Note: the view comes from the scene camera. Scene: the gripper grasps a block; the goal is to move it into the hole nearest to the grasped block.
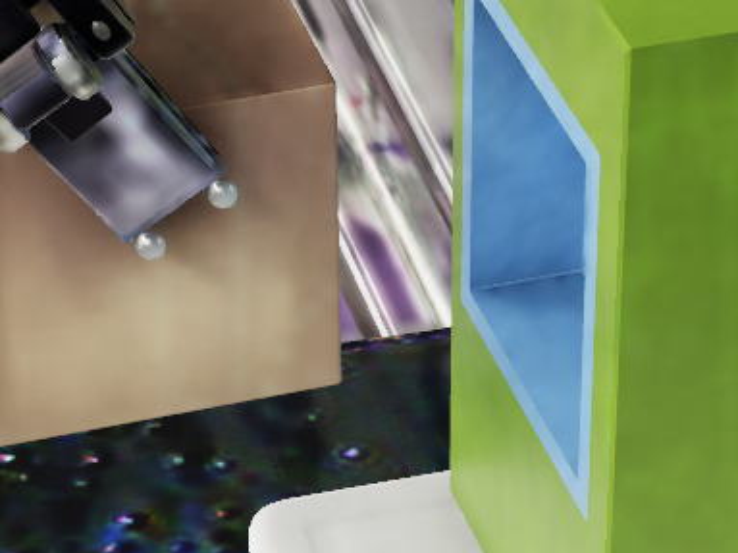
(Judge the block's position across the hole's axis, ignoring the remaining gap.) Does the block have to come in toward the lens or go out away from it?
in

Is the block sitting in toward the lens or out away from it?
out

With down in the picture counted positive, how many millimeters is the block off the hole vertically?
-20.5 mm

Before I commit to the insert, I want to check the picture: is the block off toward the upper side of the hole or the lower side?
It's off toward the upper side in the picture.
